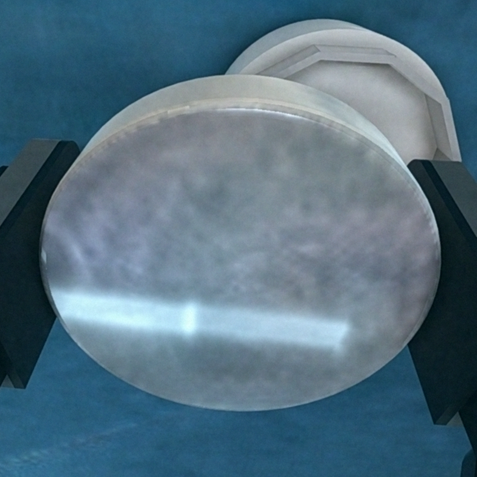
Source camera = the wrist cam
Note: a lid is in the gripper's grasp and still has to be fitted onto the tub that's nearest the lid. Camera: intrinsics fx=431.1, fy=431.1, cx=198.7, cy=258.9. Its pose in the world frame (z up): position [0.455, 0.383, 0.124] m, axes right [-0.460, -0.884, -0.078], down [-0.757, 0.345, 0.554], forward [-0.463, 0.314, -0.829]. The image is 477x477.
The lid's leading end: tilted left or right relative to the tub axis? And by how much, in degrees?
1.3 degrees right
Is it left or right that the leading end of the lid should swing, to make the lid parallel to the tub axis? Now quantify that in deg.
1.3 degrees left
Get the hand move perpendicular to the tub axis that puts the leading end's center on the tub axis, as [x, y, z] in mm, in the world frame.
[-7.0, -18.8, 0.0]
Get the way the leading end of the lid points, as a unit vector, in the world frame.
[0.05, -0.03, -1.00]
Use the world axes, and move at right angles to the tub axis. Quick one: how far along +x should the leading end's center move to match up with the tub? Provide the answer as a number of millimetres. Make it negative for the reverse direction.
-7.0
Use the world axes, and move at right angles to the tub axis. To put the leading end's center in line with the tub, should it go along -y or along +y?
-y
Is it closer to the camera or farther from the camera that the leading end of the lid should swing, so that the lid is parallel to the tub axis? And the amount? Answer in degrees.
3.5 degrees farther
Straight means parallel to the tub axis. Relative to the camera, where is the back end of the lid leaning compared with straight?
Away from the camera
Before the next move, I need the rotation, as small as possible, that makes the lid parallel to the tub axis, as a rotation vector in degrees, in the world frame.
[2, 3, 0]
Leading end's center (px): (232, 251)
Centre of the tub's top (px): (328, 183)
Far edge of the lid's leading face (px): (264, 360)
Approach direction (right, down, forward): [0.08, -0.55, 0.83]
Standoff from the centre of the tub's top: 24.6 mm
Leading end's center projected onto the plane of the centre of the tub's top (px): (234, 190)
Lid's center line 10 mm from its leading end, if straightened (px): (232, 286)
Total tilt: 3.7 degrees
